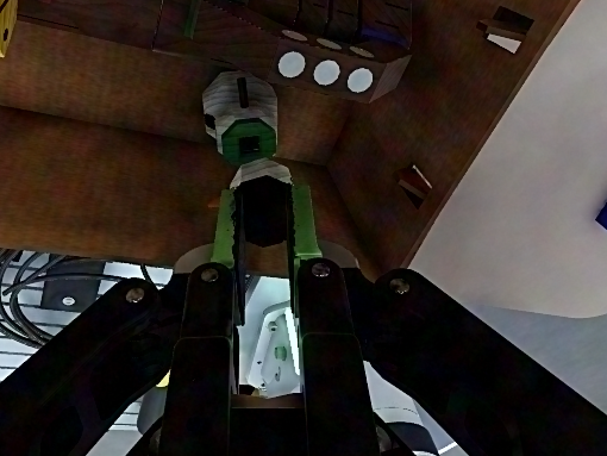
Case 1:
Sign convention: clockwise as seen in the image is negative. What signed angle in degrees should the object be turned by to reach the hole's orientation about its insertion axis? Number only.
-16

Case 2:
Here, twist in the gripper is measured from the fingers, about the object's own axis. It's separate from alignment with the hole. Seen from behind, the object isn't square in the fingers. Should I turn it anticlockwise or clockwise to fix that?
clockwise

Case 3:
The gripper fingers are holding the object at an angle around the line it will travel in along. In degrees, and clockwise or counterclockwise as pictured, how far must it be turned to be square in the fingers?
16 degrees, clockwise

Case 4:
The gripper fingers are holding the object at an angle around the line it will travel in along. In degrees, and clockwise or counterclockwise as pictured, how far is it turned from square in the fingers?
16 degrees, counterclockwise

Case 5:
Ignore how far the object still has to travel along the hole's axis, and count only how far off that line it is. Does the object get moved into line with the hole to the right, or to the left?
left

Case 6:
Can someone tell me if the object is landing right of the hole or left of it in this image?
It's landing right of it.

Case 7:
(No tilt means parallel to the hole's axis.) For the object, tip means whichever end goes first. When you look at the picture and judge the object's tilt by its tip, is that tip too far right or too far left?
The tip is too far right.

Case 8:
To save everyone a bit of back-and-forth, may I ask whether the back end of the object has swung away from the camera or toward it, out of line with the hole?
Toward
